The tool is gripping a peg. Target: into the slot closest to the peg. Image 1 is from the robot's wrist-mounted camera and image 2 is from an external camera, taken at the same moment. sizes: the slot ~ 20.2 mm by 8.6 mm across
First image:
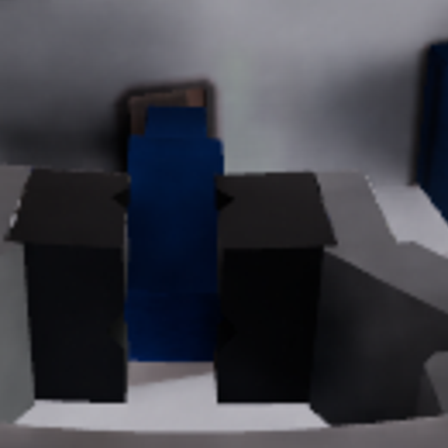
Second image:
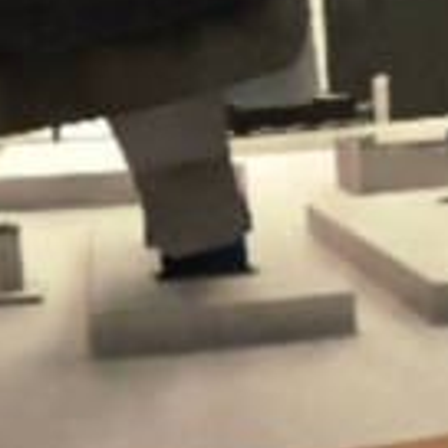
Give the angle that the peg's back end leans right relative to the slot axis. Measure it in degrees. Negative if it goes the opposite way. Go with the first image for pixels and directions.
-10
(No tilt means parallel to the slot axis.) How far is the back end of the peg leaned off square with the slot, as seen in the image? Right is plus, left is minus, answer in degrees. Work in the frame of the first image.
-10°
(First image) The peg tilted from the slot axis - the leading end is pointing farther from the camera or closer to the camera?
Farther
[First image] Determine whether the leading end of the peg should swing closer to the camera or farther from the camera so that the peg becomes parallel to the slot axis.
Closer
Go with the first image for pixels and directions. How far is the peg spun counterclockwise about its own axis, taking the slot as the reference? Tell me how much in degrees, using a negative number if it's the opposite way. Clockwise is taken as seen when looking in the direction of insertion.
-3
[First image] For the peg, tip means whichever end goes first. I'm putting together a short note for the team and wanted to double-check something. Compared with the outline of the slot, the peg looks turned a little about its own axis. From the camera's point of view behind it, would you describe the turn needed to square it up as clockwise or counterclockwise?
Counterclockwise
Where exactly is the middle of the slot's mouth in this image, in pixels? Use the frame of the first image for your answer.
(171, 164)
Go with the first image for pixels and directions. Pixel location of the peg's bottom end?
(175, 171)
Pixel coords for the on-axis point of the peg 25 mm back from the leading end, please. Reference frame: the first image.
(175, 321)
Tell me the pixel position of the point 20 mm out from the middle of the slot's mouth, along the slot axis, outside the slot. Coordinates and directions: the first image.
(210, 282)
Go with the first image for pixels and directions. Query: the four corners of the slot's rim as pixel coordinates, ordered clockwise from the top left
(128, 97), (205, 87), (210, 222), (139, 233)
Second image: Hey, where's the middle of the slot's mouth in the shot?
(205, 273)
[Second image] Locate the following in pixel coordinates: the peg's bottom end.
(204, 267)
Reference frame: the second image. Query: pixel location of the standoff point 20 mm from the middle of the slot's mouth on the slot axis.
(199, 180)
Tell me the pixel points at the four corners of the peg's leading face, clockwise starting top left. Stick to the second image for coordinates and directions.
(162, 266), (245, 256), (249, 268), (163, 278)
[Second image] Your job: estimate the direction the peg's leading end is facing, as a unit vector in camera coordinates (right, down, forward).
[0.08, 0.98, 0.18]
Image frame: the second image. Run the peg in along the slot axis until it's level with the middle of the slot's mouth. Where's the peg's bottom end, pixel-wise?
(205, 273)
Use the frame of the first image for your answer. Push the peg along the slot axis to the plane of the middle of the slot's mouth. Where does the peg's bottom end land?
(173, 164)
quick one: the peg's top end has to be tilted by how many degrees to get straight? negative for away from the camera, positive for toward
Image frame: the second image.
-11°
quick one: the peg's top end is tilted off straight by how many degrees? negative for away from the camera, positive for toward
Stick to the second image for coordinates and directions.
+11°
